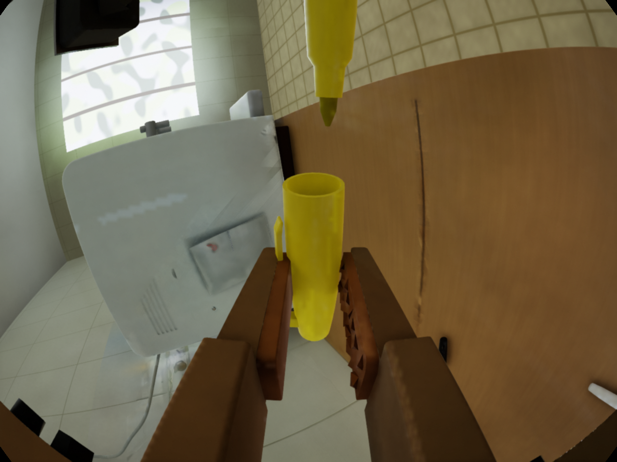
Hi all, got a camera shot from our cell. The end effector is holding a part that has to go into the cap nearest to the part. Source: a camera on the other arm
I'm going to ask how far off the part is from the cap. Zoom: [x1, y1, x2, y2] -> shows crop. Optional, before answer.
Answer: [120, 10, 400, 290]
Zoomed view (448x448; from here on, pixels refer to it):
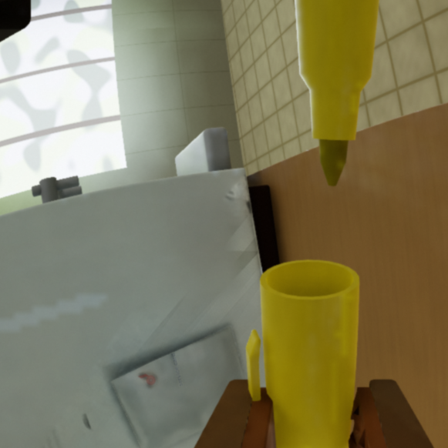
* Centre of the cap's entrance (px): (309, 277)
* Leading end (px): (332, 185)
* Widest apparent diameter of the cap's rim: 88 px
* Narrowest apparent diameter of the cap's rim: 35 px
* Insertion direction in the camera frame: [0.02, 0.83, 0.56]
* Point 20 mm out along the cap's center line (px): (308, 123)
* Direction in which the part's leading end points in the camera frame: [-0.01, 0.83, 0.55]
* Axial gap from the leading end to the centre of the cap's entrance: 12 mm
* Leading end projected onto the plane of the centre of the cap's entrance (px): (331, 272)
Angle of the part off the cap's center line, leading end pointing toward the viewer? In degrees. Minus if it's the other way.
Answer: 0.5
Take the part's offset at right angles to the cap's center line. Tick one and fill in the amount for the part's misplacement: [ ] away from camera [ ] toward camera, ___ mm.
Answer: Away from camera, 2 mm
